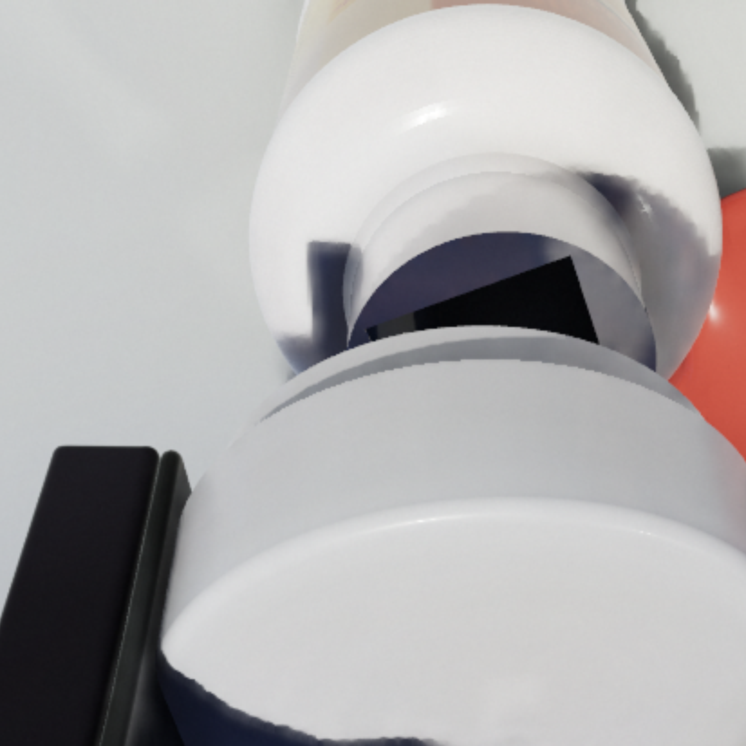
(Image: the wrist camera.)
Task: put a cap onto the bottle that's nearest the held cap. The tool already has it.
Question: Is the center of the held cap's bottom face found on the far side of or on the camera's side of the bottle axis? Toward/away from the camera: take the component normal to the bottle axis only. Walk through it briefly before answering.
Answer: Leading end at (474, 531), bottle at (502, 380)
Gap along the axis ≈ 32.5 mm
Pushed straight on, it lands at (459, 301)
Its miss has a component of 82.1 px towards the camera
Scale that way ≈ 8.86 px/mm
Offset = 82.1 / 8.86 = 9.3 mm
=> Camera's side
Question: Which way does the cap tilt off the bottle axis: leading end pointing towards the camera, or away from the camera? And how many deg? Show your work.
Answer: Leading end at (474, 531)
10 mm back along its center line: (482, 647)
If it were straight, that would be at (482, 635)
The difference has a component of 12.9 px away from the camera
At about 10.09 px/mm, that's 12.9 / 10.09 = 1.3 mm
Its tail end leans asin(1.3 / 10) = 7° that way, so its leading end points towards the camera
=> 7 degrees towards
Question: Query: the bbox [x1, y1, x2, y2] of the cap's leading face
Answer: [212, 327, 724, 665]
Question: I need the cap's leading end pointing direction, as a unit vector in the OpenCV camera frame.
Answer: [-0.08, -0.79, 0.60]
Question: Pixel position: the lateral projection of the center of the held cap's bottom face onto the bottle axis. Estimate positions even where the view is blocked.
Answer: (530, 613)
